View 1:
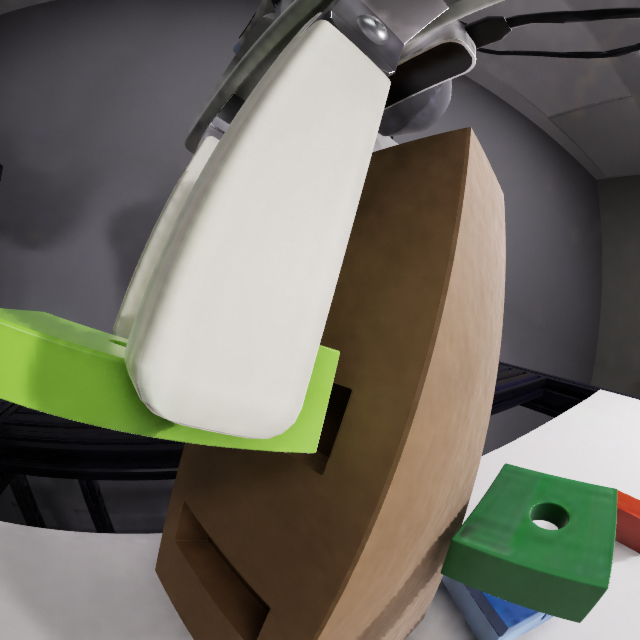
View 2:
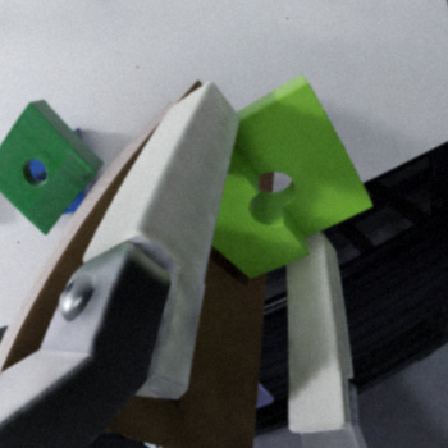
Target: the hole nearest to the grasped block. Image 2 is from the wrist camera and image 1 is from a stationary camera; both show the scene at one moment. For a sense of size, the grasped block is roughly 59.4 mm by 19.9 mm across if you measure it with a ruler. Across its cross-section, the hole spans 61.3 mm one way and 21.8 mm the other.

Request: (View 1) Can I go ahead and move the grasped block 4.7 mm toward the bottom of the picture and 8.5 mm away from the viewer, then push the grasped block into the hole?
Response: Not yet. Swing the grasped block's rear end 3.4 degrees toward the top of the picture and 5.0 degrees toward the viewer, pivoting on its leading end. Turn it 3.1 degrees clockwise, as seen from its rear end. Then make that move, and push it straight in.
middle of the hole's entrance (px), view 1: (264, 398)
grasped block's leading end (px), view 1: (255, 378)
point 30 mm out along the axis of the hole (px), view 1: (172, 371)
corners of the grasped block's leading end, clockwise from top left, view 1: (223, 335), (342, 351), (318, 454), (209, 391)
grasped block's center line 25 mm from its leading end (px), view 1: (163, 355)
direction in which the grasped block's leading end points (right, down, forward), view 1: [0.74, 0.29, 0.60]
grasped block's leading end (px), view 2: (209, 222)
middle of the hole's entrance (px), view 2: (207, 234)
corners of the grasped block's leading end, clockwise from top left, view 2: (166, 157), (250, 245), (250, 279), (151, 188)
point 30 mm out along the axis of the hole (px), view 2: (260, 206)
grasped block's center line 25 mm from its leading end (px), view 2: (261, 196)
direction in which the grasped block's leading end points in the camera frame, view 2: [-0.85, 0.44, 0.28]
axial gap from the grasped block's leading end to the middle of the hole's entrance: 10.8 mm
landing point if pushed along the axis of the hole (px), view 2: (192, 232)
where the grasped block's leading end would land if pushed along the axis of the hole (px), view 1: (286, 387)

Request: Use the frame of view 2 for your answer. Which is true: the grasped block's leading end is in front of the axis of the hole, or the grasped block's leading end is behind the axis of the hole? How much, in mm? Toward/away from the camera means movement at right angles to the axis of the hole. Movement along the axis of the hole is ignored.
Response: 8.9 mm in front

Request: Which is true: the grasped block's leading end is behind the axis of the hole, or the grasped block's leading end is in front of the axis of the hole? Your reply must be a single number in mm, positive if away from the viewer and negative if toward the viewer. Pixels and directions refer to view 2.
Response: -8.9
